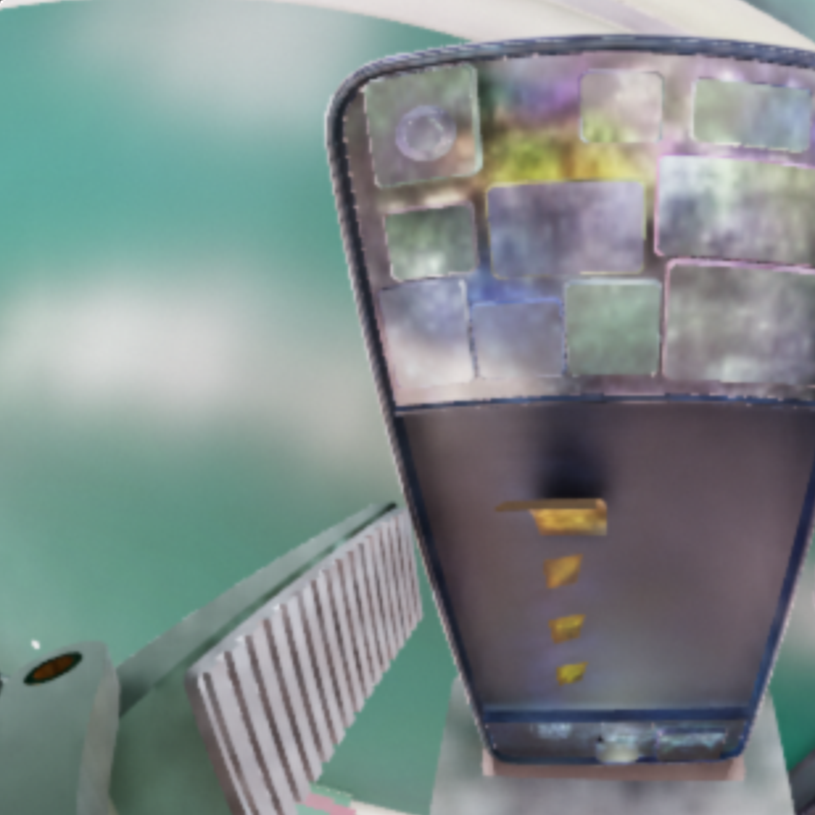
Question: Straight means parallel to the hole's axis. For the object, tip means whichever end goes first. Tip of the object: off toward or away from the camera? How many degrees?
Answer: Away, 3.8°
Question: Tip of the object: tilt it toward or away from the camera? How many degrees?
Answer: Toward, 3.8°
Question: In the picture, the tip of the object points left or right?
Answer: right
